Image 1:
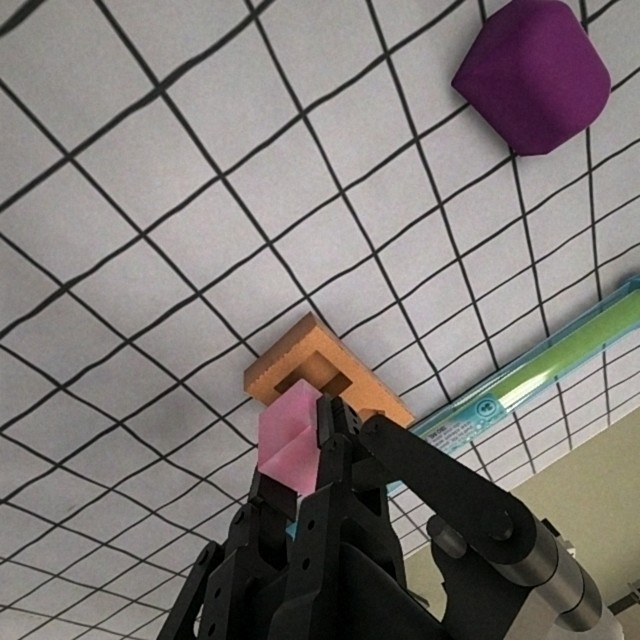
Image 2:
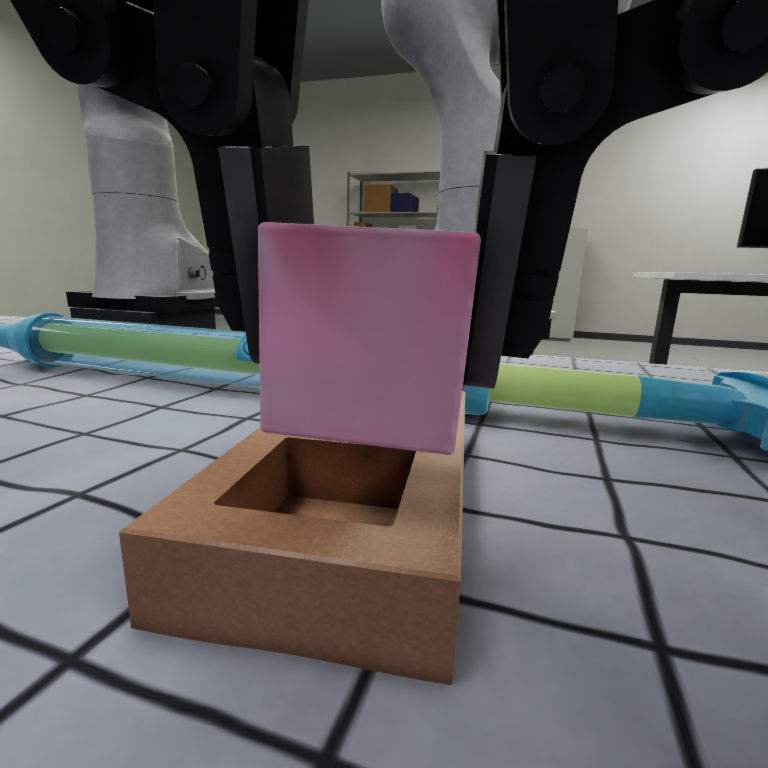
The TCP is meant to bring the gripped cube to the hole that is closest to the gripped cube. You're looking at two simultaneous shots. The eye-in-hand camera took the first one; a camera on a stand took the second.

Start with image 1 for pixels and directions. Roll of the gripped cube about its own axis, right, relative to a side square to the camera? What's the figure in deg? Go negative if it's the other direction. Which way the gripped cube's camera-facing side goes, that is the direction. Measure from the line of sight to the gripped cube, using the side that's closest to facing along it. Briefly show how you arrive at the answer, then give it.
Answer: Across its leading end, its midline runs from (280, 429) to (323, 394)
Square to the camera, that would run from (272, 418) to (330, 406)
So it's rolled about 35° left
So: -35

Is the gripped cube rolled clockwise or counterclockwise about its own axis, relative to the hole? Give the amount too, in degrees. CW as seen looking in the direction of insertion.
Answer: 1 degree counterclockwise

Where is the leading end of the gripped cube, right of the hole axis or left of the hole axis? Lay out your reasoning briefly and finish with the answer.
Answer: Leading end at (301, 412), hole at (314, 385)
Gap along the axis ≈ 17.1 mm
Pushed straight in, it lands at (296, 392)
Its miss has a component of 19.1 px left
Scale that way ≈ 1.64 px/mm
Offset = 19.1 / 1.64 = 11.6 mm
So: left

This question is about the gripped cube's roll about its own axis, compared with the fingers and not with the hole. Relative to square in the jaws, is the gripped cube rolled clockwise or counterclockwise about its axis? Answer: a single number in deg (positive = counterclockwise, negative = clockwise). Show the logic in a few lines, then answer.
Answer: Across its leading end, its midline runs from (280, 429) to (323, 394)
Square in the fingers, that would run from (280, 429) to (323, 394)
So it's rolled about 0°
So: 0

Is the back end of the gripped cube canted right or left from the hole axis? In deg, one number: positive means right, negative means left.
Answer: -3

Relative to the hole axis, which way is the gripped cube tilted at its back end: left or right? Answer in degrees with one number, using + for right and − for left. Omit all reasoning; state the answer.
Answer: -3

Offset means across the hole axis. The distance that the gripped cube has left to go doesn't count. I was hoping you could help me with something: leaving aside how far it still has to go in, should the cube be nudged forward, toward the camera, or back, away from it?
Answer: forward

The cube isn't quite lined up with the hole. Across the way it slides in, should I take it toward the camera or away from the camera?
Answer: toward
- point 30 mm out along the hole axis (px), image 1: (326, 420)
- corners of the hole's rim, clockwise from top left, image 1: (272, 388), (316, 349), (353, 382), (312, 417)
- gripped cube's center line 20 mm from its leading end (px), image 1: (306, 440)
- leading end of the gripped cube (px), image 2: (373, 410)
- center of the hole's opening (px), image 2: (329, 473)
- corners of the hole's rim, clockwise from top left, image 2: (211, 504), (286, 436), (416, 449), (393, 527)
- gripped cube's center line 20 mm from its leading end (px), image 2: (379, 312)
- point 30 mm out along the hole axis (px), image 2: (329, 341)
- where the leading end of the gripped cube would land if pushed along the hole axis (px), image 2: (371, 487)
